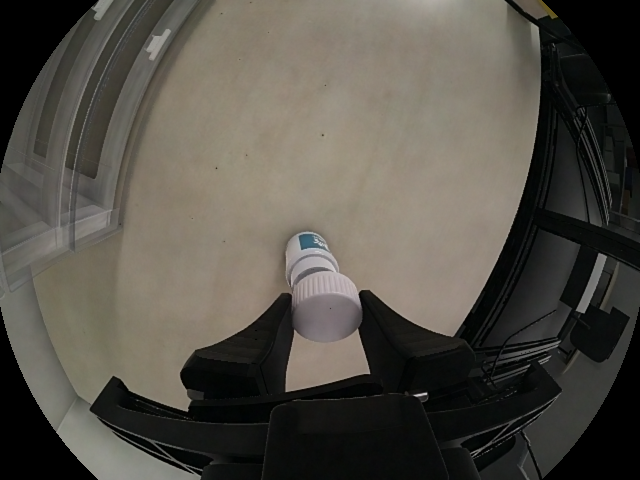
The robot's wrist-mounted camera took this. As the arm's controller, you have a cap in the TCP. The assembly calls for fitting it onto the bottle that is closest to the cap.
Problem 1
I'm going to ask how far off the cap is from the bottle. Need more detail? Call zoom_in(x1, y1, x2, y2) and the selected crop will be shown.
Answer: zoom_in(280, 220, 390, 330)
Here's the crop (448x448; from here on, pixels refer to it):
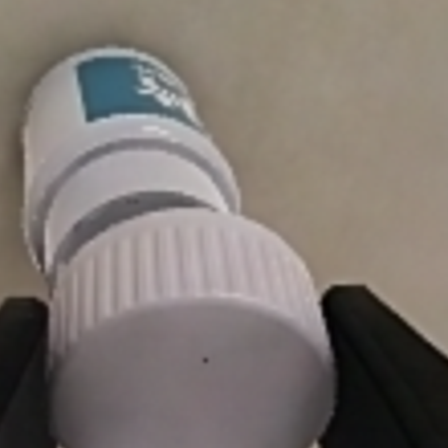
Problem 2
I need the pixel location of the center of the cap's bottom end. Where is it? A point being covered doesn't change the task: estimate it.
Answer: (183, 317)
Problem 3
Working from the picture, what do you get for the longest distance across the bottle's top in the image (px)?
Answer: 204 px
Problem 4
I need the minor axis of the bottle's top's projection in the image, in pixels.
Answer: 174 px
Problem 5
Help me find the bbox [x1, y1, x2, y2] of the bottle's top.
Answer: [48, 190, 250, 367]
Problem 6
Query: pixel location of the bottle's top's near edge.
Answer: (124, 194)
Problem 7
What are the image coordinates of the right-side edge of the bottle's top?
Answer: (249, 254)
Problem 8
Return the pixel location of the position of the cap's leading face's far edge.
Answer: (211, 407)
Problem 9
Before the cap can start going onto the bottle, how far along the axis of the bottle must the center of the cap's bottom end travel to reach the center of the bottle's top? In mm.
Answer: 15.3 mm
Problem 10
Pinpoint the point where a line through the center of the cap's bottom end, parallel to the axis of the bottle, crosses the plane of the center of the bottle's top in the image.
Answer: (166, 264)
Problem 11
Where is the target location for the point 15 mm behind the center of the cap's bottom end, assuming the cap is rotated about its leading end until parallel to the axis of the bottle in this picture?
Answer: (203, 382)
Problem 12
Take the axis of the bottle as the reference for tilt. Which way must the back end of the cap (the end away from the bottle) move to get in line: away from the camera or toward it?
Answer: Toward it
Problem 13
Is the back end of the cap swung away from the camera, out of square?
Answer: Yes
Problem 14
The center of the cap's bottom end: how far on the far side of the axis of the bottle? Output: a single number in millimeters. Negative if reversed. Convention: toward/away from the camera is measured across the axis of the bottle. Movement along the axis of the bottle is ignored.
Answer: -2.5
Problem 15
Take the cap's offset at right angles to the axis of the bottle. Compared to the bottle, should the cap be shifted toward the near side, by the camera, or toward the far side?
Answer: Toward the far side, 2.5 mm.
